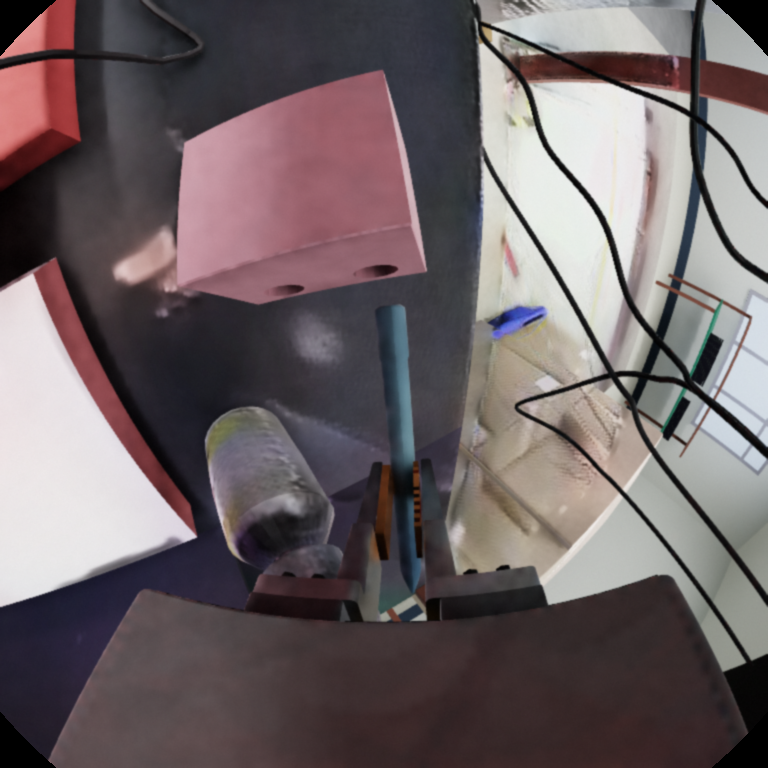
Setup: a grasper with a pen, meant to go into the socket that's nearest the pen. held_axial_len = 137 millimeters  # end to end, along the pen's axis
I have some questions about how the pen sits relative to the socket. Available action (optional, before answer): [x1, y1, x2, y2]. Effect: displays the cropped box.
[280, 220, 450, 390]
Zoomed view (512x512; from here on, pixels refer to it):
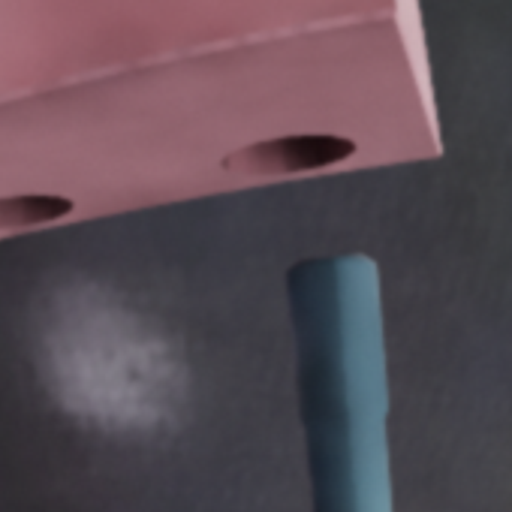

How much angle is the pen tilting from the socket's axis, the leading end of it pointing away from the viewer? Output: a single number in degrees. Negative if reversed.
-9

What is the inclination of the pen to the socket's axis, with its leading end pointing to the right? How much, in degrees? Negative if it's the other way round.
+2

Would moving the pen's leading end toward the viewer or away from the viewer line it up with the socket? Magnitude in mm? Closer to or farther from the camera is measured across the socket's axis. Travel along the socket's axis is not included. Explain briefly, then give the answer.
Leading end at [329, 256], socket at [288, 155]
Gap along the axis ≈ 10.8 mm
Pushed straight in, it lands at [318, 171]
Its miss has a component of 19.2 px away from the viewer
Scale that way ≈ 2.12 px/mm
Offset = 19.2 / 2.12 = 9.1 mm
Answer: Toward, 9.1 mm

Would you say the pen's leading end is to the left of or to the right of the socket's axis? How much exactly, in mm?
Right, 3.3 mm

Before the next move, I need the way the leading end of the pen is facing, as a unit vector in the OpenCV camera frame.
[-0.09, -0.97, -0.21]

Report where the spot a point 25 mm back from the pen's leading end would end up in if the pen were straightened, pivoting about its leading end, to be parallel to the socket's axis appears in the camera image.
[356, 462]

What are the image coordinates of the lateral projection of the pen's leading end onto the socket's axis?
[300, 247]
